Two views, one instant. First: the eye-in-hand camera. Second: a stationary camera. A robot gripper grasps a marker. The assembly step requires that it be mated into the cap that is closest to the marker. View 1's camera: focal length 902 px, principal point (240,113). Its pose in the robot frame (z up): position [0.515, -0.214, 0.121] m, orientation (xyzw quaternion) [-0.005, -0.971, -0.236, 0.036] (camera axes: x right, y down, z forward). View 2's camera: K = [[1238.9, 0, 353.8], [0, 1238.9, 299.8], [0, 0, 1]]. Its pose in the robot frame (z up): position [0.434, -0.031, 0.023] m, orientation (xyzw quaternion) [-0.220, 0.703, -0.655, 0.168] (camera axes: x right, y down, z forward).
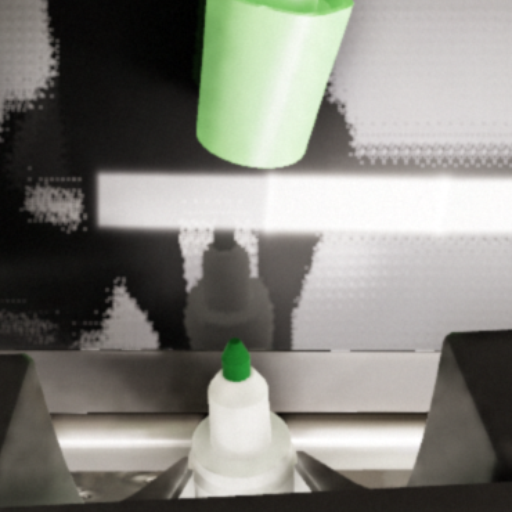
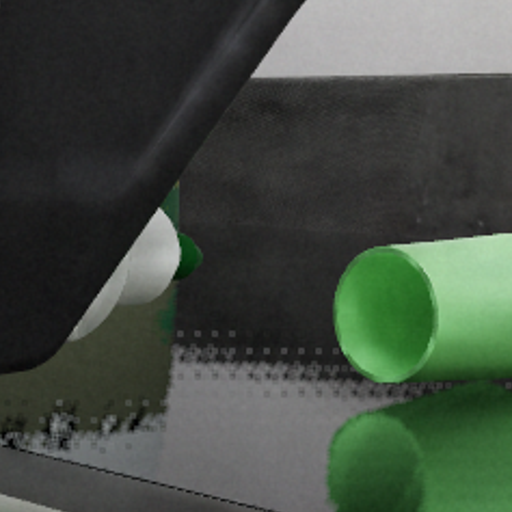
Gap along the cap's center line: 31 mm
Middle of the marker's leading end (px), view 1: (234,340)
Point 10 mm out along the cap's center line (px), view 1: (239,198)
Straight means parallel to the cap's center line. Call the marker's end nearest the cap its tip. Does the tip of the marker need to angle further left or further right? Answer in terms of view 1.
Further right
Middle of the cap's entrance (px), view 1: (250,139)
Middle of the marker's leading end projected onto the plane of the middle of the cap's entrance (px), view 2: (402,255)
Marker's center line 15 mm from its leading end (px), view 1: (239,418)
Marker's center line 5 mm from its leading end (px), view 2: (163,255)
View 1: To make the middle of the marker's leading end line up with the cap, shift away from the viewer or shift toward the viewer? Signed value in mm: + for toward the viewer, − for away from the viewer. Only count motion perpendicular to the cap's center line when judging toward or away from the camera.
-6
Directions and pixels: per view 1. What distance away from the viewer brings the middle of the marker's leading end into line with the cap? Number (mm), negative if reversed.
6
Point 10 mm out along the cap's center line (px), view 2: (324,319)
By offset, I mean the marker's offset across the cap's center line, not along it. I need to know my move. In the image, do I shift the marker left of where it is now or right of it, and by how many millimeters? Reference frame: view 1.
Left of it, 3 mm
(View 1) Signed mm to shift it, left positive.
3 mm
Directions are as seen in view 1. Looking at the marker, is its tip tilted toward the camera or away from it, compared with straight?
away
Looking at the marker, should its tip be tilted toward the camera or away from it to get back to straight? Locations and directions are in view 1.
toward
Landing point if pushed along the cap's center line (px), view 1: (271,166)
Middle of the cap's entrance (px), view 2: (384,315)
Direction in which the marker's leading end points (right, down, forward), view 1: [-0.05, -0.92, -0.39]
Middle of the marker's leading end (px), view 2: (196,258)
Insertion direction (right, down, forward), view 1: [0.16, -0.88, -0.45]
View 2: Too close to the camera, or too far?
Too close.
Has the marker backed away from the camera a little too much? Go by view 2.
No
